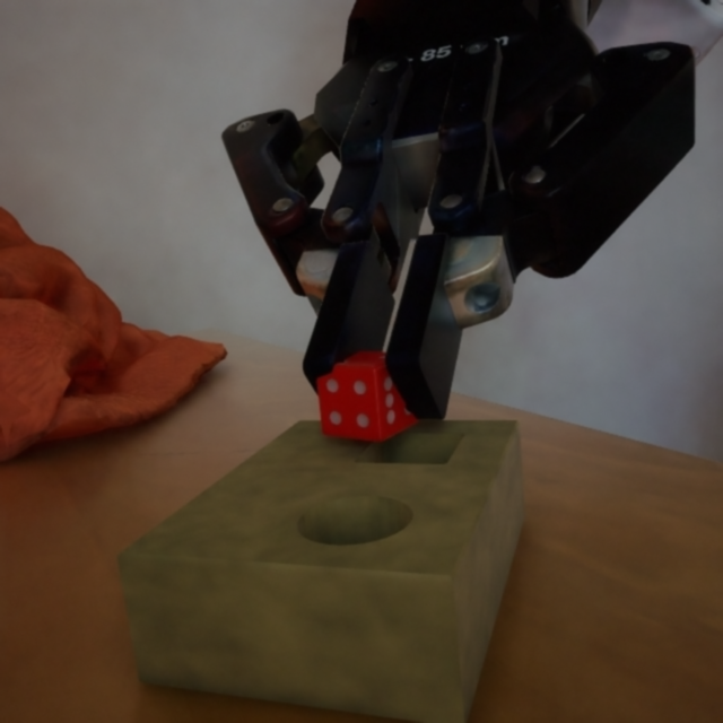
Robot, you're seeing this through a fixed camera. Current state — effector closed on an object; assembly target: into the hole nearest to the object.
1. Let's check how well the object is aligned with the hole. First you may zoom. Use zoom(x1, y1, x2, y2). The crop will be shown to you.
zoom(180, 230, 490, 540)
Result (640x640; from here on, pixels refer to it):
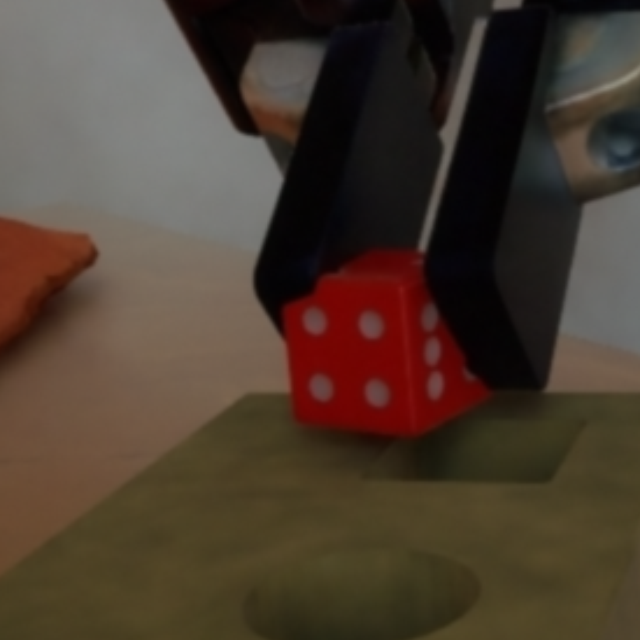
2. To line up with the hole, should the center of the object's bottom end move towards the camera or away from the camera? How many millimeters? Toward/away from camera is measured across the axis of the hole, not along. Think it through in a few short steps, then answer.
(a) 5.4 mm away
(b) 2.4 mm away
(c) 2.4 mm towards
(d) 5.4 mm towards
Bottom at (394, 410), hole at (477, 448)
Gap along the axis ≈ 3.1 mm
Pushed straight in, it lands at (397, 439)
Its miss has a component of 16.5 px away from the camera
Scale that way ≈ 3.07 px/mm
Offset = 16.5 / 3.07 = 5.4 mm
Final answer: d
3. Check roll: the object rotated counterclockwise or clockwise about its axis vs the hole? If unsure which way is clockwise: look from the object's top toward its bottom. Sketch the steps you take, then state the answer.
Across its bottom, its midline runs from (334, 404) to (458, 417)
Matched to the hole, that would run from (325, 409) to (466, 411)
So it's rolled about 16° clockwise
Final answer: Clockwise
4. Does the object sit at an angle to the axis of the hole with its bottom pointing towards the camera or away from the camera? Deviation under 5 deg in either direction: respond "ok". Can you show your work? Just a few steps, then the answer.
If it were straight, the object would be seen about 73° from end-on
It's seen about 74° from end-on
Its top leans 74 - 73 = 1° away from the camera, so its bottom points towards the camera
Final answer: ok
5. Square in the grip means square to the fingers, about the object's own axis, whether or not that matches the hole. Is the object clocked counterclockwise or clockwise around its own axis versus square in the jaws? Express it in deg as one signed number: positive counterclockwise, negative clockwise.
-12
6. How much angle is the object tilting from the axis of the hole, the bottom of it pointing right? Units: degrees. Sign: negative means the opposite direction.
-1
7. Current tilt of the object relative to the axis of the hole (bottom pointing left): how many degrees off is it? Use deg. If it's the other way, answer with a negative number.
1
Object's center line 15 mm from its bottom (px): (382, 269)
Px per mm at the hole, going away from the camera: 3.2
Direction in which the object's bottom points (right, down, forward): [0.09, 0.98, 0.19]
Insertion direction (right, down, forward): [0.10, 0.98, 0.20]
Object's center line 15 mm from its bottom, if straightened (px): (380, 269)
